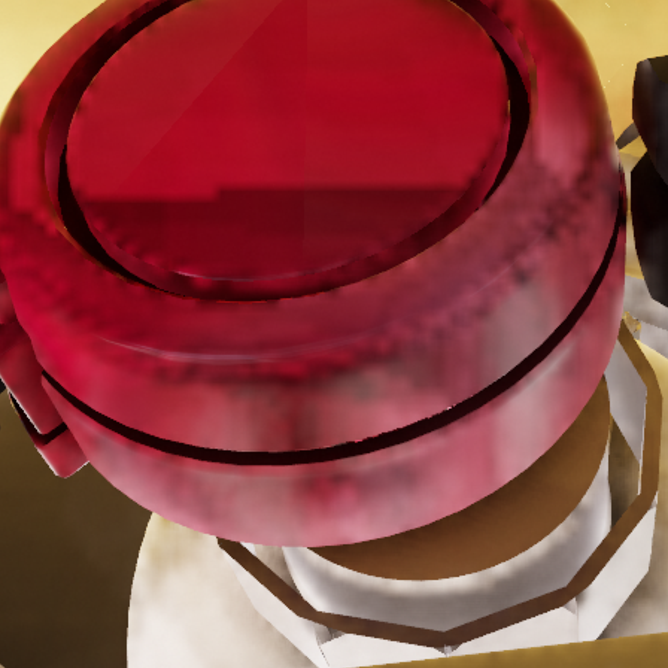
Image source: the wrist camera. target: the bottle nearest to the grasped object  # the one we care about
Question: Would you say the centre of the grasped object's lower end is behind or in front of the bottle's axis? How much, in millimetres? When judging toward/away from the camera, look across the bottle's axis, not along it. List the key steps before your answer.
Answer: Lower end at [313, 285], bottle at [421, 404]
Gap along the axis ≈ 14.7 mm
Pushed straight on, it lands at [345, 389]
Its miss has a component of 33.0 px away from the viewer
Scale that way ≈ 9.86 px/mm
Offset = 33.0 / 9.86 = 3.3 mm
Answer: 3.3 mm behind

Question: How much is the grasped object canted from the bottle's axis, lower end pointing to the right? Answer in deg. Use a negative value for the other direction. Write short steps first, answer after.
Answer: Lower end at [313, 285]
10 mm back along its center line: [289, 196]
If it were straight, that would be at [287, 196]
The difference has a component of 2.6 px to the right
At about 14.45 px/mm, that's 2.6 / 14.45 = 0.2 mm
Its rear end leans asin(0.2 / 10) = 1° that way, so its lower end points to the left
Answer: -1
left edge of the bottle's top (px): [242, 450]
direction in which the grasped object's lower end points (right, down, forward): [0.15, 0.64, 0.76]
